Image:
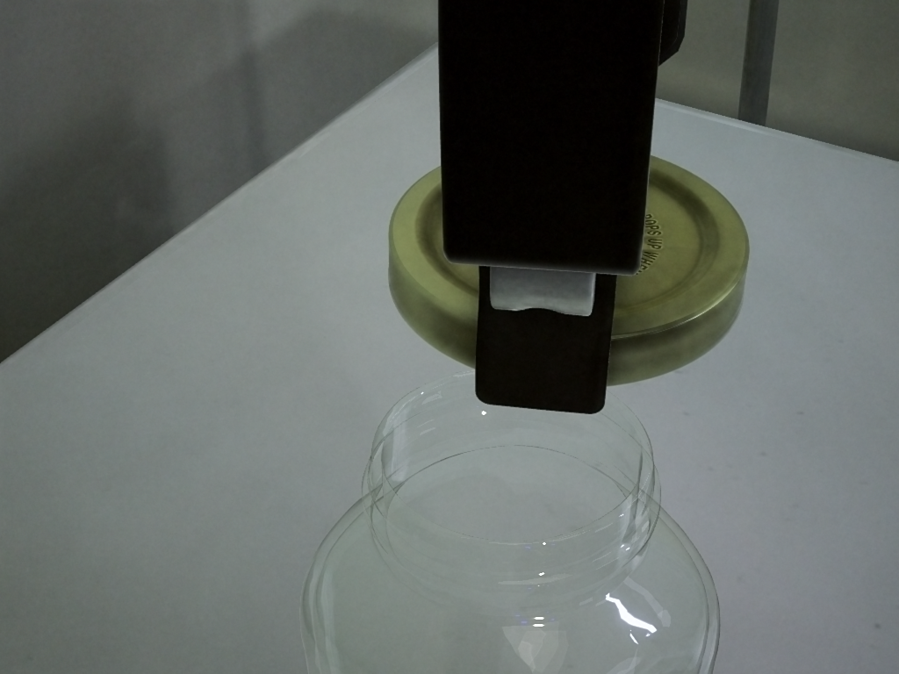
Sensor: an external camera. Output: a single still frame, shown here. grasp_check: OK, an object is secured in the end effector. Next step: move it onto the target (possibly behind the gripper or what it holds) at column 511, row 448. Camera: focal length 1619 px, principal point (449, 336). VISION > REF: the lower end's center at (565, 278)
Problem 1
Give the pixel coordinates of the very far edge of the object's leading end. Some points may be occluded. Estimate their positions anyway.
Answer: (565, 184)
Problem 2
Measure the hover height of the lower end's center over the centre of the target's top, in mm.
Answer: 42 mm
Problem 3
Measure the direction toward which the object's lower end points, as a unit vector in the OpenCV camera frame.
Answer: [-0.01, 0.80, 0.61]
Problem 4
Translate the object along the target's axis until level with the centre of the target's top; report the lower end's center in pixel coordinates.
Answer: (558, 451)
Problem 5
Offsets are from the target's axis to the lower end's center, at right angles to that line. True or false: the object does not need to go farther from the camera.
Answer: False
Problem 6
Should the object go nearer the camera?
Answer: No
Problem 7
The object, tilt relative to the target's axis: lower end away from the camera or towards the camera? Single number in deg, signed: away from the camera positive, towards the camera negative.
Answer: +1
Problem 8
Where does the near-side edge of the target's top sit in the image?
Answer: (506, 546)
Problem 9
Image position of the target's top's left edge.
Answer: (369, 443)
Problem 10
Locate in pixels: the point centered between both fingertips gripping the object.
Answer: (551, 302)
